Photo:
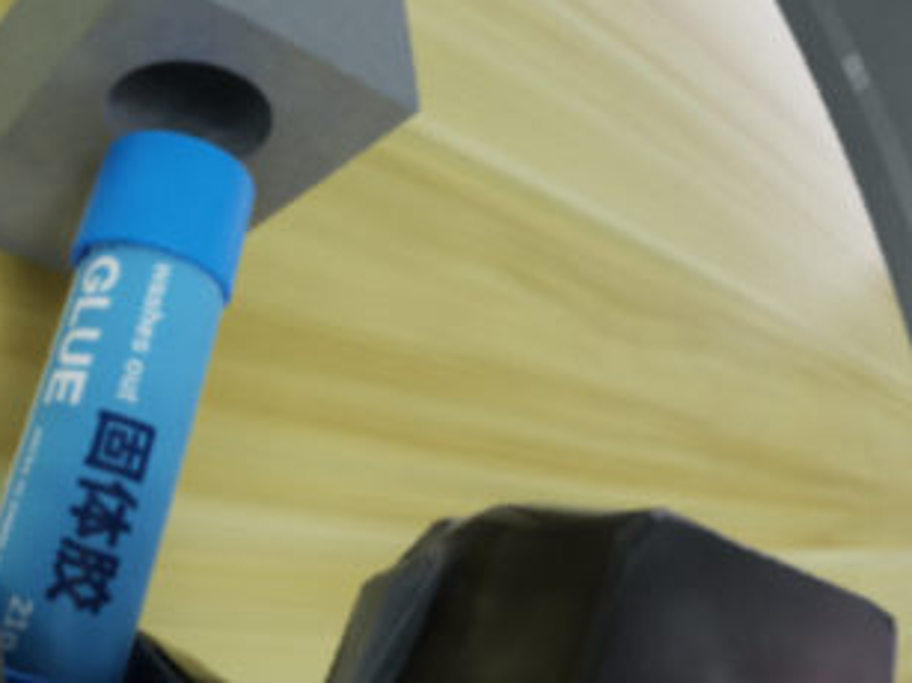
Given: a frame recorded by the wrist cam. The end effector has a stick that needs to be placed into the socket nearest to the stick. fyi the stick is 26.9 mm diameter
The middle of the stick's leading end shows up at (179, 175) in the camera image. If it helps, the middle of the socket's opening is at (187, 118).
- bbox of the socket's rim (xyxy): [103, 60, 272, 168]
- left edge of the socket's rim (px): (102, 111)
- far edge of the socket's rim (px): (183, 168)
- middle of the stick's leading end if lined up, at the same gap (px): (185, 145)
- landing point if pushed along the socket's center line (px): (181, 148)
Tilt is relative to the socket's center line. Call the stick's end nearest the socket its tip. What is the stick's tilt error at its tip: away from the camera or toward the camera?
The tip is off by 4° toward the camera.
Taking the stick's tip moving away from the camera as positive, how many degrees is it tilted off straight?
-4°
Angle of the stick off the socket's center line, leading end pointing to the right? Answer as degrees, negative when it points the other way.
10
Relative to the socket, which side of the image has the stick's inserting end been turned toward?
Right
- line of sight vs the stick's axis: 59°
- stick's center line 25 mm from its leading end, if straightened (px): (169, 304)
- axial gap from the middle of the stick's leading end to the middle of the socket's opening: 5.7 mm
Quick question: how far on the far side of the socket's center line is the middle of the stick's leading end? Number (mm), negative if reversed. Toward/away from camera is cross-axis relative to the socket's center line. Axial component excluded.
8.5
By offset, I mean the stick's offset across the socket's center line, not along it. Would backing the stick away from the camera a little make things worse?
Yes
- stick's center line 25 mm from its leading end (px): (141, 305)
